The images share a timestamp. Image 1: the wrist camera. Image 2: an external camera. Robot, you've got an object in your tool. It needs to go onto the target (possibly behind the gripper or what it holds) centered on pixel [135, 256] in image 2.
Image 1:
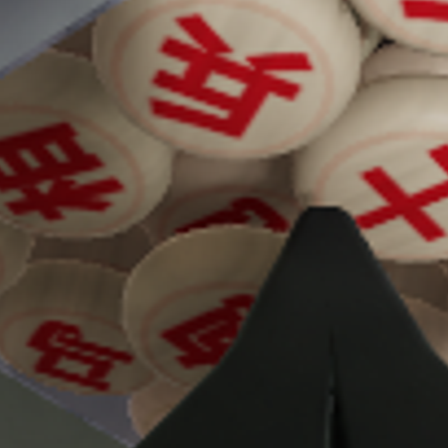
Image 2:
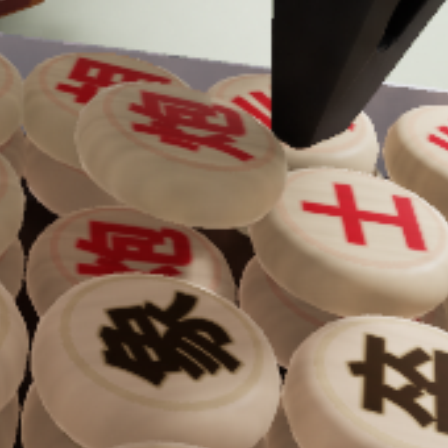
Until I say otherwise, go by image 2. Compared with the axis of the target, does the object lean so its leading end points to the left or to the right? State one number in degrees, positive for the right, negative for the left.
-4.3

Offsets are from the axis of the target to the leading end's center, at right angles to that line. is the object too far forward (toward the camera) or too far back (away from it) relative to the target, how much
too far back, 3.0 mm

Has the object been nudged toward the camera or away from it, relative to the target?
Away from it

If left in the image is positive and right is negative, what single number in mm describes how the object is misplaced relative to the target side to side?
-2.6 mm

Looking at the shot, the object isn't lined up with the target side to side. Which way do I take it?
Left

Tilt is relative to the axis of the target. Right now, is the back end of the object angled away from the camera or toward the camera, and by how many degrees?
Away from the camera, 3.7 degrees

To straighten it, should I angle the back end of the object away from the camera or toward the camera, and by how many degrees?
Toward the camera, 3.7 degrees
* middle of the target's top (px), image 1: (244, 243)
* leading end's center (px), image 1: (242, 291)
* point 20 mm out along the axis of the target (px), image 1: (228, 379)
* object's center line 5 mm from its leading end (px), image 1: (239, 324)
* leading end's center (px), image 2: (172, 179)
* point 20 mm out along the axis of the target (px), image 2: (164, 118)
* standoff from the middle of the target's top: 10.2 mm
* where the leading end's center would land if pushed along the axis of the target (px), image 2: (158, 247)
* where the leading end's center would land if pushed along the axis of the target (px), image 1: (249, 224)

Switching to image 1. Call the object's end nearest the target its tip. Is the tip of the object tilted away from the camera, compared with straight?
Yes
